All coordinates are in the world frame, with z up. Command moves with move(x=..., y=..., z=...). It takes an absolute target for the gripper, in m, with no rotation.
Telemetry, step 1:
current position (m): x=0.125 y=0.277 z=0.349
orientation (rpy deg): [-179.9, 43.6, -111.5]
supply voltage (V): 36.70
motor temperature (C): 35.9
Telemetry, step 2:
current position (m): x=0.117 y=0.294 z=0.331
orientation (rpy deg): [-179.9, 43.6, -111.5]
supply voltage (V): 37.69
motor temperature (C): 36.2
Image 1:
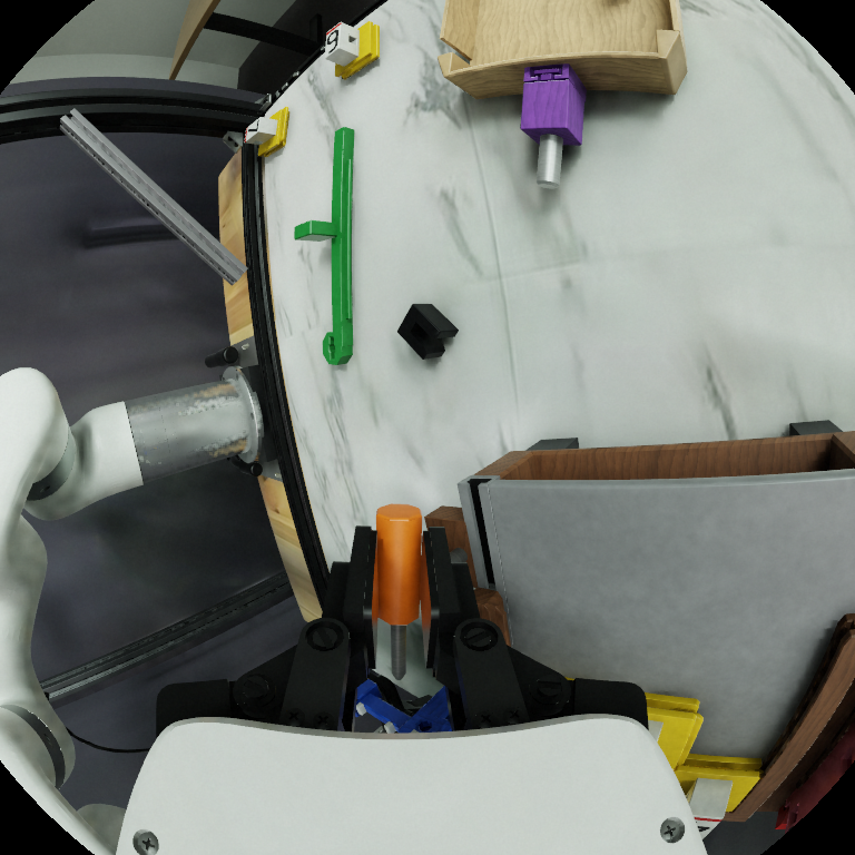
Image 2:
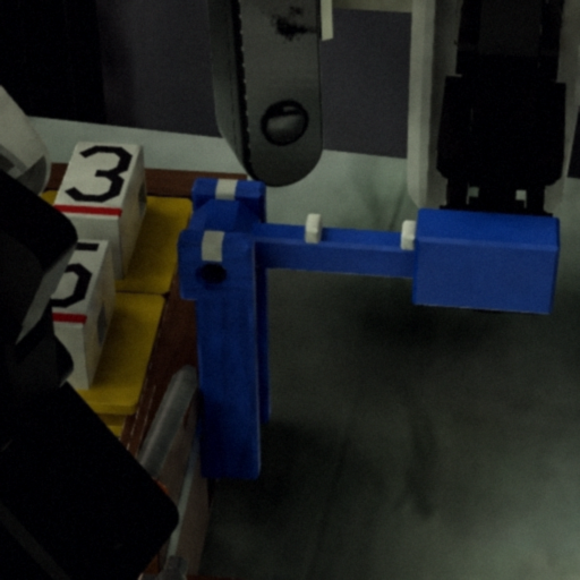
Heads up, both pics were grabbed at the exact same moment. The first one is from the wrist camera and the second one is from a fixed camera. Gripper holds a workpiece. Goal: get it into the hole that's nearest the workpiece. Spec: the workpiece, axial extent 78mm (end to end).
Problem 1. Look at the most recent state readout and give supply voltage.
37.69 V
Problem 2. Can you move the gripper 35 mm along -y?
move(x=0.117, y=0.259, z=0.331)
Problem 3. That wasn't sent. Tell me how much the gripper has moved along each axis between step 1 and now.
x=-0.008 y=0.017 z=-0.018
